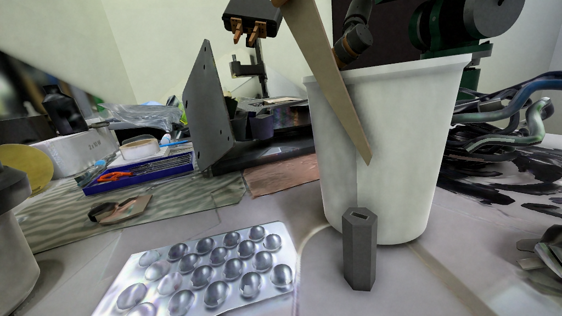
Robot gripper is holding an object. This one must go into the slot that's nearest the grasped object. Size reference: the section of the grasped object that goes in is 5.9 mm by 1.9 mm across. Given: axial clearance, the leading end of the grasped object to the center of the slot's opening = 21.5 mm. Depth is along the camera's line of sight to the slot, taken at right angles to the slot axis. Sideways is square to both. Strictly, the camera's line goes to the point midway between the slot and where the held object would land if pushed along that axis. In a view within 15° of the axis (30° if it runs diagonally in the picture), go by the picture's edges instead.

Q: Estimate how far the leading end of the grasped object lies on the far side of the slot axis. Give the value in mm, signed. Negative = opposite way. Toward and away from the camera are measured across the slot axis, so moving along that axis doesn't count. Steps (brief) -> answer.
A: Leading end at [369, 165], slot at [359, 215]
Gap along the axis ≈ 21.5 mm
Pushed straight in, it lands at [368, 208]
Its miss has a component of 8.5 px to the far side
Scale that way ≈ 1.29 px/mm
Offset = 8.5 / 1.29 = 6.6 mm
Answer: 6.6

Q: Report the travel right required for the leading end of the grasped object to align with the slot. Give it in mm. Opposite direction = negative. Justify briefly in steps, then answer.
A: Leading end at [369, 165], slot at [359, 215]
Gap along the axis ≈ 21.5 mm
Pushed straight in, it lands at [368, 208]
Its miss has a component of 9.3 px right
Scale that way ≈ 2.38 px/mm
Offset = 9.3 / 2.38 = 3.9 mm
Answer: -3.9

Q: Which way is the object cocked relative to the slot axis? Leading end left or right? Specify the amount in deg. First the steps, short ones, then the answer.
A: Leading end at [369, 165]
50 mm back along its center line: [321, 56]
If it were straight, that would be at [371, 33]
The difference has a component of 52.1 px left
At about 2.79 px/mm, that's 52.1 / 2.79 = 18.7 mm
Its tail end leans asin(18.7 / 50) = 22° that way, so its leading end points right
Answer: 22° right

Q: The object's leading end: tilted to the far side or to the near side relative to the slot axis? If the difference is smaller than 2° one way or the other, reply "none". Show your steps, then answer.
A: If it were straight, the object would be seen about 67° from end-on
It's seen about 74° from end-on
Its tail end leans 74 - 67 = 7° to the far side, so its leading end points to the near side
Answer: Near side

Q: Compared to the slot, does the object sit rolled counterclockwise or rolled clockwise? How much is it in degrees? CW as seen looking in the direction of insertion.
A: Can't tell exactly from this view: probably between 15° clockwise and 14° counterclockwise. I'd look again from closer, or from another side.
